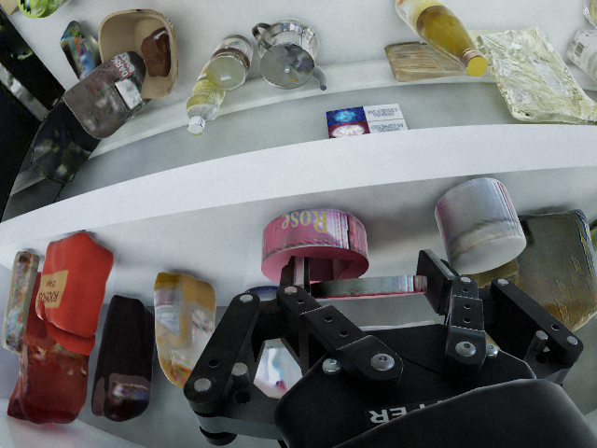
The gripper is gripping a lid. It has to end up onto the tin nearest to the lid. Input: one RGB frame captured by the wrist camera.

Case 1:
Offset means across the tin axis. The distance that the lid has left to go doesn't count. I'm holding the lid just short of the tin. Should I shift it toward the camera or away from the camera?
I should shift it away from the camera.

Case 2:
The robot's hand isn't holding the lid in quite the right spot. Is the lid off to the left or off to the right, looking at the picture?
It's off to the right.

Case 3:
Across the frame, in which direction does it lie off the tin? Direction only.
right

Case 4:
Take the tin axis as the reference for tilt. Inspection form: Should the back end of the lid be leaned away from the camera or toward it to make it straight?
The back end should be leaned 15° toward the camera.

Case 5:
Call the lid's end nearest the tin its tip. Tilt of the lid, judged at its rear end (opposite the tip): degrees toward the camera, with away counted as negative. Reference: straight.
-15°

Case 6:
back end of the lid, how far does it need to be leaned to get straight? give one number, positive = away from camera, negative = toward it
-15°

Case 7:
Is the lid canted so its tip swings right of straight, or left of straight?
Right
